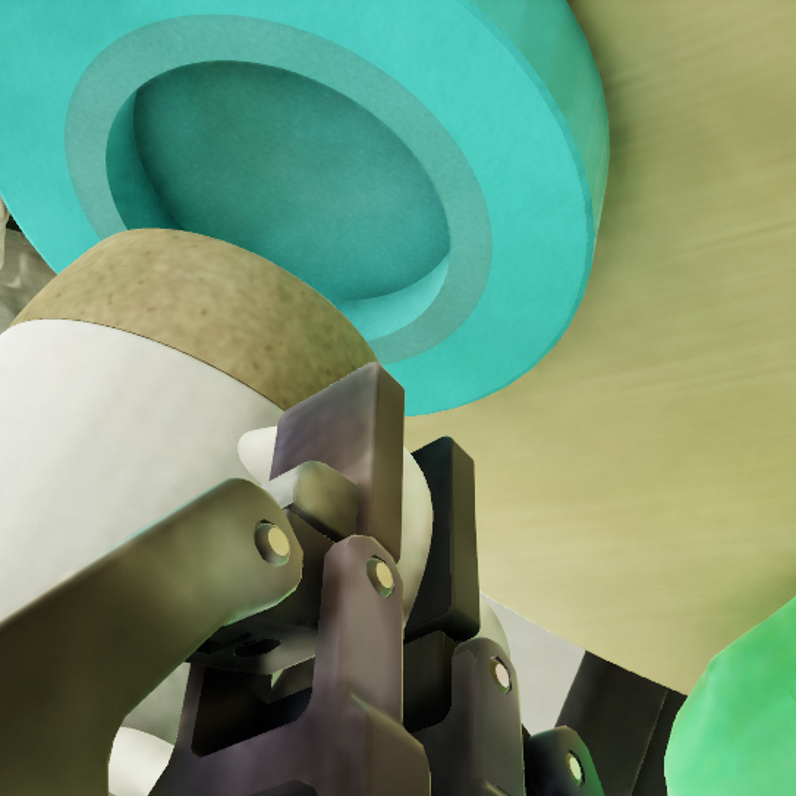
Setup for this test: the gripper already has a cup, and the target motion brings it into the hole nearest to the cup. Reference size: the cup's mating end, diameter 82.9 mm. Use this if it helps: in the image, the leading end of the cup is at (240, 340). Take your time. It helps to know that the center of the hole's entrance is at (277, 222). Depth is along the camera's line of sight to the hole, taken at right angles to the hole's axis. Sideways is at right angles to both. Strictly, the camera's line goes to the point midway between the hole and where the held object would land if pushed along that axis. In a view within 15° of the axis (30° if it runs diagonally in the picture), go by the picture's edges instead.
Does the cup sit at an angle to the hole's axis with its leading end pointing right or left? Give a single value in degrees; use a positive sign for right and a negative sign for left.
4

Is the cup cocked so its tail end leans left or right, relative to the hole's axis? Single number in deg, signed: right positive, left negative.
-4
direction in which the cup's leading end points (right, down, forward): [0.34, -0.83, 0.44]

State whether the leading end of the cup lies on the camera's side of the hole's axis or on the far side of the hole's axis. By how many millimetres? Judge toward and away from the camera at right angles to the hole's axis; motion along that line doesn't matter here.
12.1 mm to the far side

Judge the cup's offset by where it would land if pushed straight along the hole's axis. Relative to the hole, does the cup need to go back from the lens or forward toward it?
Forward toward the lens, 12.1 mm.

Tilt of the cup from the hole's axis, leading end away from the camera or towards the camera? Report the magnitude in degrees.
8° towards

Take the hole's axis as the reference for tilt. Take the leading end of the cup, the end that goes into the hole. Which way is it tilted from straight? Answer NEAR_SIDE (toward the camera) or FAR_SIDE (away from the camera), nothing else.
NEAR_SIDE
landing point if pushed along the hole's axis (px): (276, 260)
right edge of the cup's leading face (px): (380, 415)
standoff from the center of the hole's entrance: 27.4 mm
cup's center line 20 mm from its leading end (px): (203, 409)
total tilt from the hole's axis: 9°
